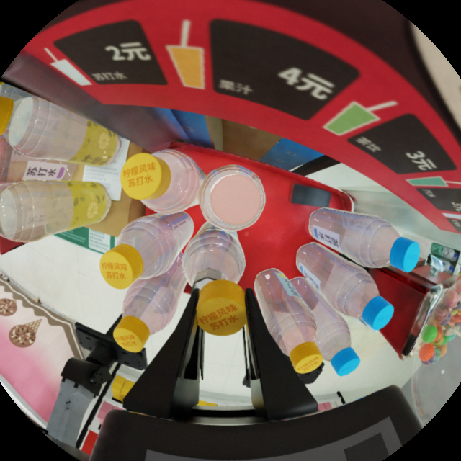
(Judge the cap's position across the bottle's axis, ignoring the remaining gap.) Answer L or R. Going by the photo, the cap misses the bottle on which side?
R
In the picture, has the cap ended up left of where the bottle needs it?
No
